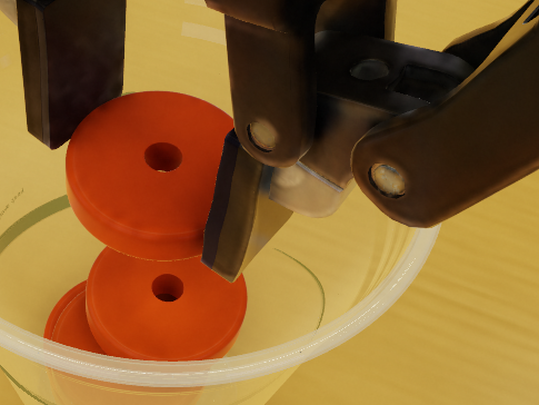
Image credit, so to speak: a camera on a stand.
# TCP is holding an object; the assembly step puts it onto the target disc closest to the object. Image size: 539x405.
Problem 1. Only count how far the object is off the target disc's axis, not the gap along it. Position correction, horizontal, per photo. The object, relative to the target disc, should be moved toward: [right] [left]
Right
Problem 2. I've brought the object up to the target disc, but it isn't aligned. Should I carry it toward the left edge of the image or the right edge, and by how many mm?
The right edge, 4 mm
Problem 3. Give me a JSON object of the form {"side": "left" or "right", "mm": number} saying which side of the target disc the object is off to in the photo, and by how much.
{"side": "left", "mm": 4}
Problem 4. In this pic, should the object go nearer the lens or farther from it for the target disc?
Nearer
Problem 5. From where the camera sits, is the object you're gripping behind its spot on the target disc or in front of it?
Behind
